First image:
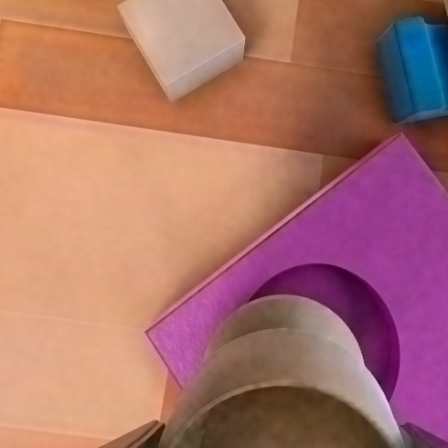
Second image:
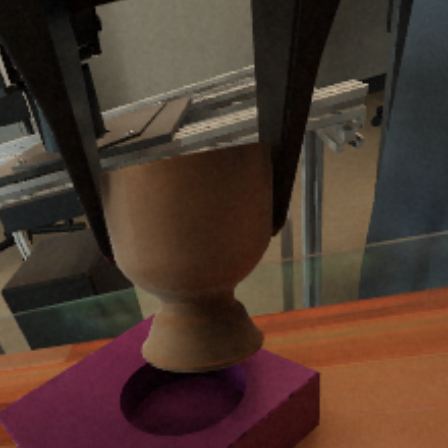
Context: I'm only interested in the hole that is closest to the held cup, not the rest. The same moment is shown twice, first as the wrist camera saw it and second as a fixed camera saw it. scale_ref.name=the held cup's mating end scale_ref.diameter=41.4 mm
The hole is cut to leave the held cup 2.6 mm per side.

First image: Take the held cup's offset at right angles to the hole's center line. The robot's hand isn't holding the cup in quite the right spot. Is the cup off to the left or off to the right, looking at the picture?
It's off to the left.
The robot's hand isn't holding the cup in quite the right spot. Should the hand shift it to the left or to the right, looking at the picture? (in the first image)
It should shift it to the right.
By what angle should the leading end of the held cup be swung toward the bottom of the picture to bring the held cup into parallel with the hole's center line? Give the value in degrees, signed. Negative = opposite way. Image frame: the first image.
12
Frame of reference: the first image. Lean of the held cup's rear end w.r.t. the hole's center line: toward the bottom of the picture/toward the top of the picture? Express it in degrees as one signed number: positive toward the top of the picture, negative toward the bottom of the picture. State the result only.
-12
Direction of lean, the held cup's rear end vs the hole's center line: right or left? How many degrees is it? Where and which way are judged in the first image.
left, 5°
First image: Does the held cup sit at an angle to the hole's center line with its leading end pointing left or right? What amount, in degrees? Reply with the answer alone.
right, 5°
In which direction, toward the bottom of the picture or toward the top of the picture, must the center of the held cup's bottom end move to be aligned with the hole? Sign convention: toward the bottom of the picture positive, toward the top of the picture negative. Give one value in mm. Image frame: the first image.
-3
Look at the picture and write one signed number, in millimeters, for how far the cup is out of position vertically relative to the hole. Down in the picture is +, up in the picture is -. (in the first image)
+3 mm
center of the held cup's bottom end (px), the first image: (283, 375)
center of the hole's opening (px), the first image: (316, 353)
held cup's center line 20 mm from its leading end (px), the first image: (282, 414)
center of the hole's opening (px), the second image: (180, 387)
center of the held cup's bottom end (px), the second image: (201, 346)
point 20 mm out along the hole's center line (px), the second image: (169, 343)
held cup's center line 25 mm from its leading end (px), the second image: (193, 274)
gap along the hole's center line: 14 mm
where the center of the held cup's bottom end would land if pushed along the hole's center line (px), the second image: (208, 377)
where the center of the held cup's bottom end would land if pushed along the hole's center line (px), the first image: (279, 365)
